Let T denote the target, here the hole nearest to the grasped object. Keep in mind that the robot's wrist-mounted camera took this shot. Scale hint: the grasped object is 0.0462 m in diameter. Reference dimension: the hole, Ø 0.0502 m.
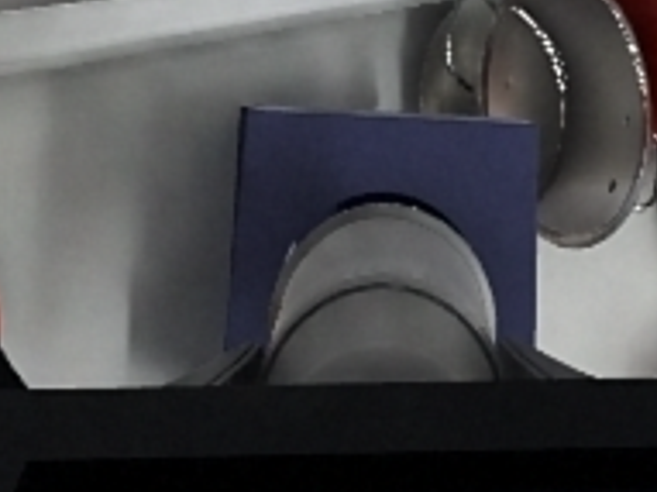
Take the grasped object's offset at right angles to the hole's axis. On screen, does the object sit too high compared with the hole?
Yes
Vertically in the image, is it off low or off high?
High
